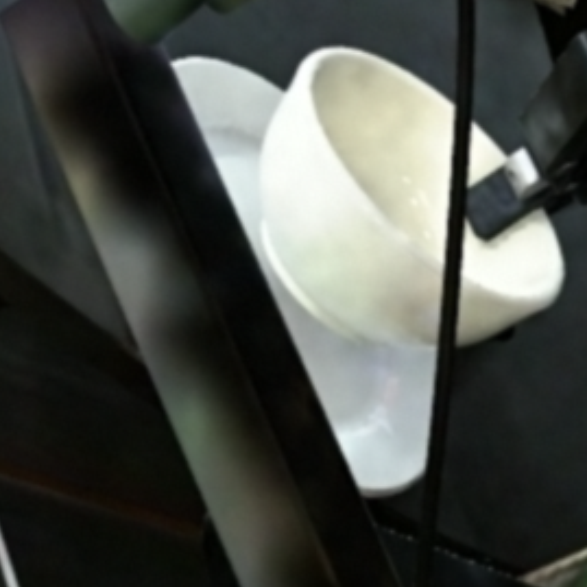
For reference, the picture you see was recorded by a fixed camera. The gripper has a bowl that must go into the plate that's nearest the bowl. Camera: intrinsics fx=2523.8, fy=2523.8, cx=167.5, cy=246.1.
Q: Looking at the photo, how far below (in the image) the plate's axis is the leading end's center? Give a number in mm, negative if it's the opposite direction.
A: 9.3

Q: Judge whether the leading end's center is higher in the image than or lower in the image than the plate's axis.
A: Lower

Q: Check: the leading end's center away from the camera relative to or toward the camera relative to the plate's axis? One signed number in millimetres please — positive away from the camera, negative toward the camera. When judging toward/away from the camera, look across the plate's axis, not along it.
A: 2.2

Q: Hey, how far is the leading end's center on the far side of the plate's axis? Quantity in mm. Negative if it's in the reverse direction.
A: 2.2
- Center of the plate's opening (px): [298, 269]
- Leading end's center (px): [331, 277]
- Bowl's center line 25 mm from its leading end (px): [372, 236]
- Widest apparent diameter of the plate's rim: 456 px
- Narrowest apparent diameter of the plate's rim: 220 px
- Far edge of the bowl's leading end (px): [367, 257]
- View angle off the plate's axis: 60.8°
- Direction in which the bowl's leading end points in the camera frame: [-0.60, 0.64, 0.47]
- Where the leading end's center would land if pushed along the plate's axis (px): [312, 288]
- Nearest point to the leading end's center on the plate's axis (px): [317, 258]
